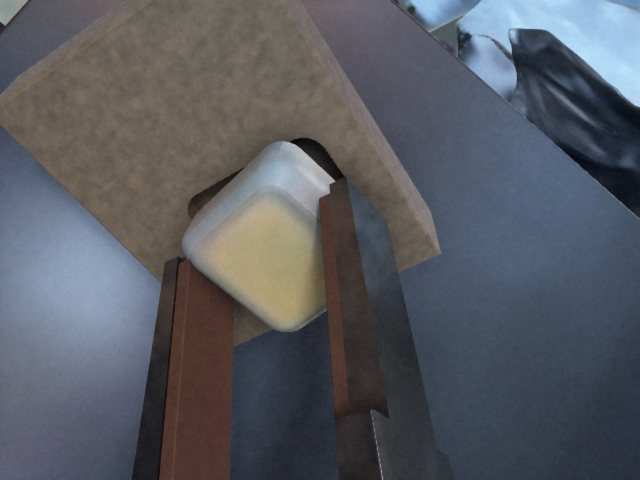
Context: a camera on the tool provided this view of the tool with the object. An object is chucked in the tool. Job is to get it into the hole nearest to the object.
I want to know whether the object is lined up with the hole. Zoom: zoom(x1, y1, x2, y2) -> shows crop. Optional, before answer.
zoom(130, 30, 460, 360)
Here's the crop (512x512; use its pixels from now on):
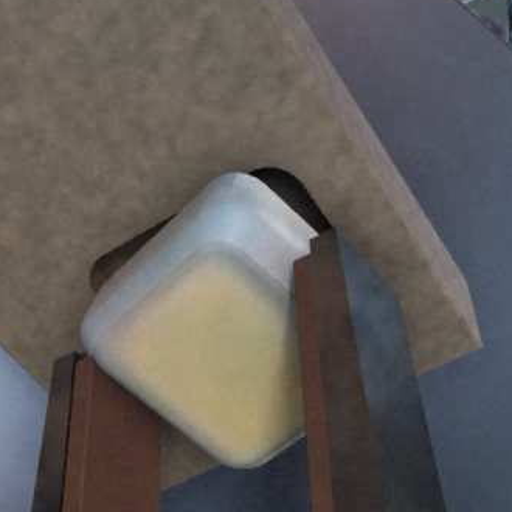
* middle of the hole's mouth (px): (244, 303)
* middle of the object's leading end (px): (247, 308)
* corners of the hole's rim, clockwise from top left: (73, 270), (281, 153), (407, 335), (213, 425)
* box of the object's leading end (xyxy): [85, 154, 415, 435]
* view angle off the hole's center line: 36°
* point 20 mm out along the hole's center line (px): (238, 393)
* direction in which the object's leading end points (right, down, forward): [0.14, -0.57, 0.81]
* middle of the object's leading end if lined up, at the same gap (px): (243, 318)
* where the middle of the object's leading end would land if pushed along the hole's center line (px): (248, 293)
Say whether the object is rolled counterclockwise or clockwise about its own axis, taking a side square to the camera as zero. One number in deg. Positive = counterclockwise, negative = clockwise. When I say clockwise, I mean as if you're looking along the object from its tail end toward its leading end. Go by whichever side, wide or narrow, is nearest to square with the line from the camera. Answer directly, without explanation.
-28
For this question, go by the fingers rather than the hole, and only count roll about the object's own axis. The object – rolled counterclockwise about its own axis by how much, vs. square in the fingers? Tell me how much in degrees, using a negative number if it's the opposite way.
14
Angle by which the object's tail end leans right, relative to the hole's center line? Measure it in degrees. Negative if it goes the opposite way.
-8
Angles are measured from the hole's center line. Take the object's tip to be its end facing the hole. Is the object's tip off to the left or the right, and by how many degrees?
The right, 8°
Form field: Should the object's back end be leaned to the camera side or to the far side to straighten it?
The back end should be leaned 2° to the far side.
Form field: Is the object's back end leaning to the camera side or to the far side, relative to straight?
The back end leans 2° to the camera side.
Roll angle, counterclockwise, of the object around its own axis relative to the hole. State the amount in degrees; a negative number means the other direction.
14
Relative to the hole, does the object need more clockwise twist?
Yes.
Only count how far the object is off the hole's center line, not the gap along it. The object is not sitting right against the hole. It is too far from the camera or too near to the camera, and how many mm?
Too near to the camera, by 1.8 mm.
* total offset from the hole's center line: 1.9 mm
